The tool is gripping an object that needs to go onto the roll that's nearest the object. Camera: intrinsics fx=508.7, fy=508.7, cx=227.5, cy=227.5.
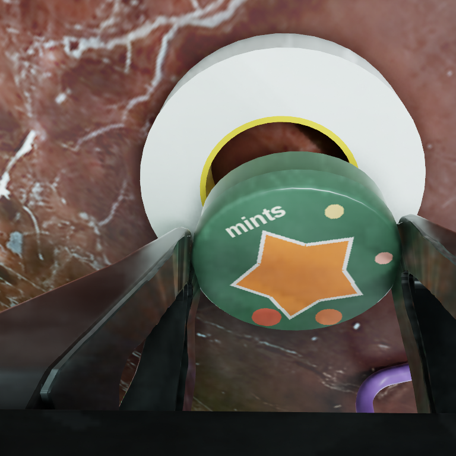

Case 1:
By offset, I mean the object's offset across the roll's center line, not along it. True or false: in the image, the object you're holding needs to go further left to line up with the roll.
True
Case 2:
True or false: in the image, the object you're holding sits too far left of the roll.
False
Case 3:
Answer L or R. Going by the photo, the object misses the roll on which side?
R
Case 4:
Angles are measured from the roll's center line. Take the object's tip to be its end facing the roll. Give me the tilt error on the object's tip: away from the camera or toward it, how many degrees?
Toward the camera, 11°
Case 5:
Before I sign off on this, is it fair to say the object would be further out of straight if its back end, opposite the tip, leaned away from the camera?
Yes
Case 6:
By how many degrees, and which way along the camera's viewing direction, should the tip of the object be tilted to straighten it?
11° away from the camera
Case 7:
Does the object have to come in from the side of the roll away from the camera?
Yes
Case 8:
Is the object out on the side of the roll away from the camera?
Yes
